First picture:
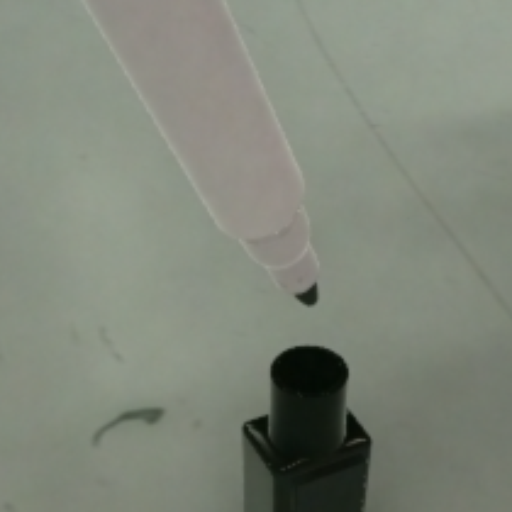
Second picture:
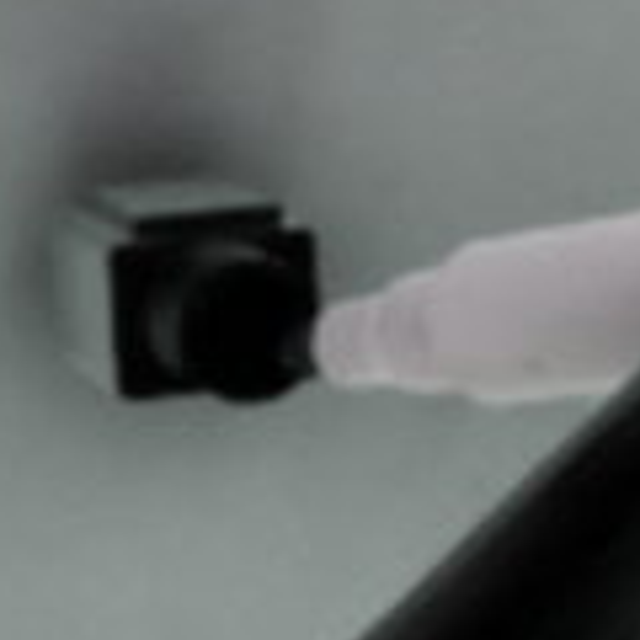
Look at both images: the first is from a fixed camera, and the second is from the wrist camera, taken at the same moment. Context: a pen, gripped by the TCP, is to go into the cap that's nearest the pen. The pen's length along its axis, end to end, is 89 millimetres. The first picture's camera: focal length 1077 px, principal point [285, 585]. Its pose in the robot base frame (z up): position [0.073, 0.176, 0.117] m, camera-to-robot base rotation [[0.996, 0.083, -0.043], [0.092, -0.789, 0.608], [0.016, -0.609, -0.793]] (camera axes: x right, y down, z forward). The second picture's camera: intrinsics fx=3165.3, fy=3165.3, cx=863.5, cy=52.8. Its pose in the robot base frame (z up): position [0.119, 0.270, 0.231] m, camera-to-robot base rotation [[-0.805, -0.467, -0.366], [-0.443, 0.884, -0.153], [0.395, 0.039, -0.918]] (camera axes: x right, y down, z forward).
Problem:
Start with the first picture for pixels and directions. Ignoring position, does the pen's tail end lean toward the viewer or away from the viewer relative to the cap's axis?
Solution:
toward
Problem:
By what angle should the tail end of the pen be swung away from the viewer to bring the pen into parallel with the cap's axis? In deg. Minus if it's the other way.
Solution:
21
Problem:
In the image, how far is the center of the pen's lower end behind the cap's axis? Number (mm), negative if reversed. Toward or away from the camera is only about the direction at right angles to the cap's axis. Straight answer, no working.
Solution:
0.0
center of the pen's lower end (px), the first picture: [310, 300]
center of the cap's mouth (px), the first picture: [309, 370]
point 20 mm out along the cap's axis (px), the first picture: [316, 218]
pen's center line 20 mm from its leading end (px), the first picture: [252, 186]
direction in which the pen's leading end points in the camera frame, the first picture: [0.29, 0.28, 0.91]
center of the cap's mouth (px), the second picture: [251, 332]
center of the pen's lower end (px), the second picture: [290, 353]
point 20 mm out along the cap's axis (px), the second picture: [327, 374]
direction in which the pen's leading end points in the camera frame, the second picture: [-0.73, 0.16, 0.66]
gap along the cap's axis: 9.9 mm
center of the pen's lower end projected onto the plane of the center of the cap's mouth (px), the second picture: [254, 333]
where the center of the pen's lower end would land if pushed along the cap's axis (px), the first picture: [307, 370]
